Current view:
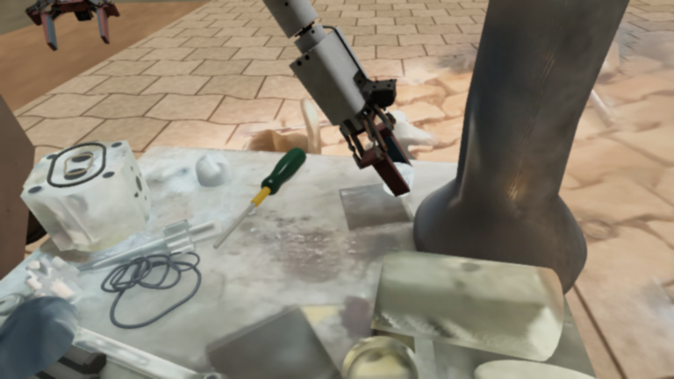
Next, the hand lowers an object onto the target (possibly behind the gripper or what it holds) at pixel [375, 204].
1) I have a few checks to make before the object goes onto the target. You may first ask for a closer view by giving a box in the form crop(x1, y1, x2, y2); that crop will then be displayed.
crop(270, 100, 500, 330)
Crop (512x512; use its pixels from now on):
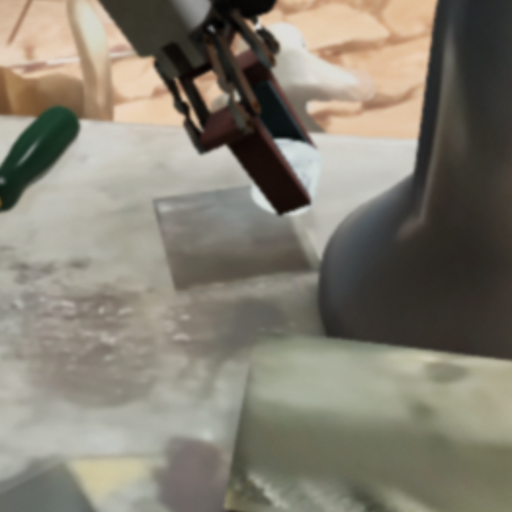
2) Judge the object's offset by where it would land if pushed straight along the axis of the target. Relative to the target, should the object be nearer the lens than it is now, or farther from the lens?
Nearer
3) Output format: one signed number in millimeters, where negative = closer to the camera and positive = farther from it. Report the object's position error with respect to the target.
27
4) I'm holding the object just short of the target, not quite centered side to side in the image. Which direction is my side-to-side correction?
Leftward.
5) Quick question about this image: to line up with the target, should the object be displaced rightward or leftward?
It should be displaced leftward.
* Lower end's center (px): (283, 194)
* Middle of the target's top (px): (233, 232)
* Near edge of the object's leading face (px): (282, 214)
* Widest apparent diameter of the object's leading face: 64 px
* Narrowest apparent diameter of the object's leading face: 38 px
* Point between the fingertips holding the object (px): (299, 182)
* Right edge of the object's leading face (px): (315, 198)
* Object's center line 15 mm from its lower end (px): (286, 174)
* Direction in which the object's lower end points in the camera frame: [-0.03, 0.79, 0.62]
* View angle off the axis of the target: 49.8°
